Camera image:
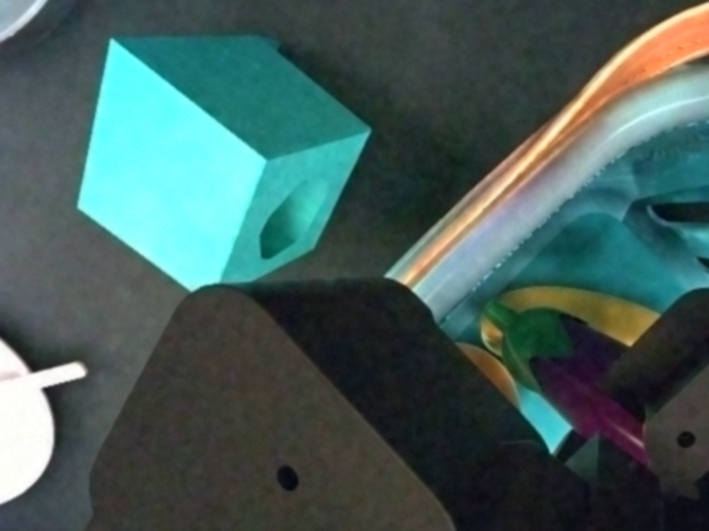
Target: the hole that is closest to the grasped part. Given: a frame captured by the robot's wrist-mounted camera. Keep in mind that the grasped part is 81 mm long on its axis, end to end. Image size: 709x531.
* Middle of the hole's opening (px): (293, 218)
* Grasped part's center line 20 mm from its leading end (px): (540, 344)
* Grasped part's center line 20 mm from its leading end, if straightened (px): (538, 347)
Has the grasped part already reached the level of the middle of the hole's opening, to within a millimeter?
No
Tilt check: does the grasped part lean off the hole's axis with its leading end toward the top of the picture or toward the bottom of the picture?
Down
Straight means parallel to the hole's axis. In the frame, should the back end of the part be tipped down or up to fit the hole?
down
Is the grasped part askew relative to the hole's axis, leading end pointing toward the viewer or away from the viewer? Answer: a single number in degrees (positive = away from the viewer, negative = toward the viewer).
1
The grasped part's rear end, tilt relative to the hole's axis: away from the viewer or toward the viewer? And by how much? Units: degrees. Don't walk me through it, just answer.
1° toward
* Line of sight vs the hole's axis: 71°
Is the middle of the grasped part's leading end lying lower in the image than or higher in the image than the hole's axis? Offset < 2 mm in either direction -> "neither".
Higher
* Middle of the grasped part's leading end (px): (487, 306)
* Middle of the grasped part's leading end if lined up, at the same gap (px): (457, 344)
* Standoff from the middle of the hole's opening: 59.8 mm
